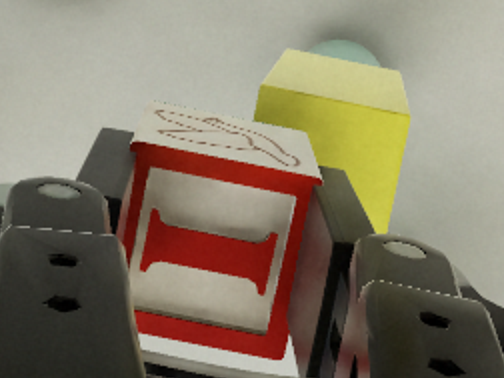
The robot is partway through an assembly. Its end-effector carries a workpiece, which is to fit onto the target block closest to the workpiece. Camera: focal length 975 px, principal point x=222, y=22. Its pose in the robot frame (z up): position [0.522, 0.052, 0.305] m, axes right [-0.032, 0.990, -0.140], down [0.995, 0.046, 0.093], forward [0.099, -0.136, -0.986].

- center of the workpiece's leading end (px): x=211, y=193
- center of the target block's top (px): x=320, y=173
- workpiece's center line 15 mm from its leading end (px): x=210, y=220
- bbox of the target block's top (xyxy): [230, 83, 412, 264]
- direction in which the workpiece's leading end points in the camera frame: [0.01, -0.13, 0.99]
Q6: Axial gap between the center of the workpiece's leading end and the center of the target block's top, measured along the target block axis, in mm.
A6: Can't tell exactly from nearly end-on: about 3 to 23 mm. A side view would settle it.
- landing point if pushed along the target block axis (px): x=220, y=178
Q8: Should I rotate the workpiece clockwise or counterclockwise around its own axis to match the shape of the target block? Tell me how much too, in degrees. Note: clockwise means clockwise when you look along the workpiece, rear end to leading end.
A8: 1° counterclockwise
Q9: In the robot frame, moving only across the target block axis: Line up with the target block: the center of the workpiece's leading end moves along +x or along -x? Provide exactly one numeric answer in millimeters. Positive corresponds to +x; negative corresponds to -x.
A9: -2.2
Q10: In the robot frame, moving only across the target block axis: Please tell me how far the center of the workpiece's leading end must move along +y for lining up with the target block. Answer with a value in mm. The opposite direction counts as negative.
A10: 19.2
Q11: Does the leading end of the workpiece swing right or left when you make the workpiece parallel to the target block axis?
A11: right
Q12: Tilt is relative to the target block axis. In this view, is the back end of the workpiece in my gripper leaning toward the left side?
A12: No
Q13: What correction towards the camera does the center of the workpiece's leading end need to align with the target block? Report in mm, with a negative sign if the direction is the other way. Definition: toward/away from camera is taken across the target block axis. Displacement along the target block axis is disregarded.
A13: 7.9
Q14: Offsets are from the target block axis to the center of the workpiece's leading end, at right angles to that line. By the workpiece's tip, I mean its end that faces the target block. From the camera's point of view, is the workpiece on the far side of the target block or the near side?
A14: The far side
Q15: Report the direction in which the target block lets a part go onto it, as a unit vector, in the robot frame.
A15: [0.00, 0.00, -1.00]
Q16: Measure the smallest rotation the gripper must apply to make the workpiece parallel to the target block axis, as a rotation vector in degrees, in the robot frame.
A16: [8, -2, 0]
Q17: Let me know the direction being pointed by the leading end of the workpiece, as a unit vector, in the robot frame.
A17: [-0.03, -0.14, -0.99]
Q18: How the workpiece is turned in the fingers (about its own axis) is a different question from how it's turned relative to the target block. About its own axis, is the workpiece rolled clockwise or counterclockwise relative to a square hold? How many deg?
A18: 1° clockwise
